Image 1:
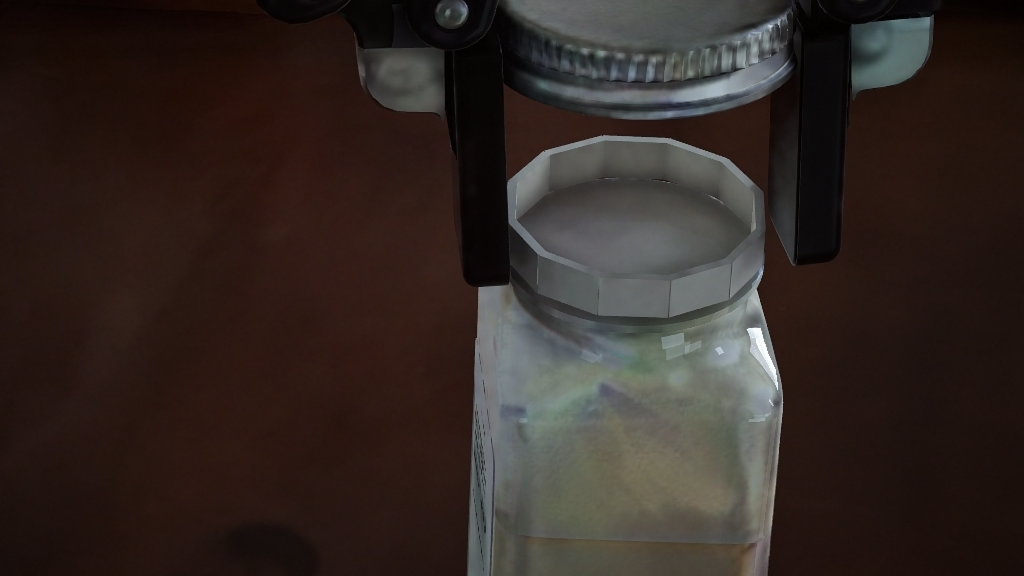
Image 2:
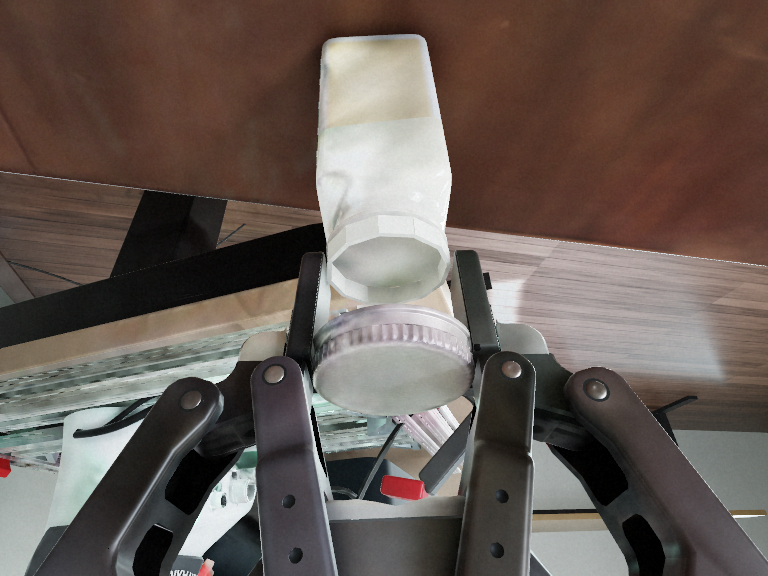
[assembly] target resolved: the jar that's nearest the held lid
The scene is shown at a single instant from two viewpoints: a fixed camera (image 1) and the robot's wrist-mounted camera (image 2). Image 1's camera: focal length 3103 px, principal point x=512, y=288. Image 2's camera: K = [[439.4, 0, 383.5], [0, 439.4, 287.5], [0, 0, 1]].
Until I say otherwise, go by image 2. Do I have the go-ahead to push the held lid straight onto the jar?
Not yet. Swing the held lid's back end 5° to the far side, pivoting on its leading end. Then guide it straight on.
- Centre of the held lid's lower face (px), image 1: x=641, y=51
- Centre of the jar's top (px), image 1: x=635, y=205
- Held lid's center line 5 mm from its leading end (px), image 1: x=642, y=19
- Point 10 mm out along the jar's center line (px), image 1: x=638, y=146
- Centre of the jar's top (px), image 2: x=388, y=273
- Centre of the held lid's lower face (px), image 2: x=391, y=350
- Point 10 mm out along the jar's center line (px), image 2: x=390, y=301
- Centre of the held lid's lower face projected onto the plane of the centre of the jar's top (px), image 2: x=387, y=273
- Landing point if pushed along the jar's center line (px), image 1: x=633, y=205

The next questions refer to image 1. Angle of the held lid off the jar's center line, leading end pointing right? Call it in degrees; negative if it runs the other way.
1

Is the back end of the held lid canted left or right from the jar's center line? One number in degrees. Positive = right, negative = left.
-1
